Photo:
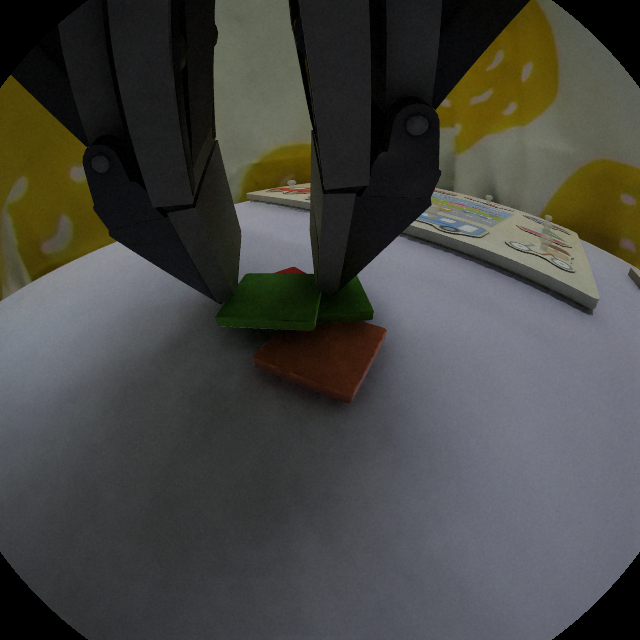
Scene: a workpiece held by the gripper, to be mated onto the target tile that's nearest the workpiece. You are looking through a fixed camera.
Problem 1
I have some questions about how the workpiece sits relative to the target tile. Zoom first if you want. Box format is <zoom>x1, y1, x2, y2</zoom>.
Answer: <zoom>110, 170, 430, 490</zoom>
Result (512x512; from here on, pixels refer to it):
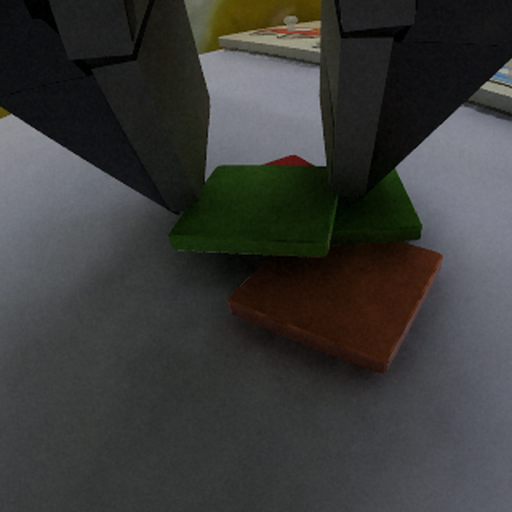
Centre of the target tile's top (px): (340, 193)
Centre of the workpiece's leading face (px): (263, 211)
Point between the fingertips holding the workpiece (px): (264, 140)
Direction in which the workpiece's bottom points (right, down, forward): [0.02, 0.82, 0.58]
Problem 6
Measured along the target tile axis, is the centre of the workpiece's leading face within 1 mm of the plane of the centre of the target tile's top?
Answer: Yes
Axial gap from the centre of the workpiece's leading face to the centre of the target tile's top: 0.3 mm
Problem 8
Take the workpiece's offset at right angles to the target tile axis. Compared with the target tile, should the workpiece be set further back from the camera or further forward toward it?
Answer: Further back
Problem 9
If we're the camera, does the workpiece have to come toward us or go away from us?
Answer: away from us
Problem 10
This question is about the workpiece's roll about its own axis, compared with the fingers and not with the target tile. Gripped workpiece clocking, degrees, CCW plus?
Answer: -11°
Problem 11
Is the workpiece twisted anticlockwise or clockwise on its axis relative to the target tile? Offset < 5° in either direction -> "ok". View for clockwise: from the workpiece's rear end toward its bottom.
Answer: Clockwise
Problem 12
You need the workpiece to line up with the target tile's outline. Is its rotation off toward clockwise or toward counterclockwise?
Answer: It's off toward clockwise.
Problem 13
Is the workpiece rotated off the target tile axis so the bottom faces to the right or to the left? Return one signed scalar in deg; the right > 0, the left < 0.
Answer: 0
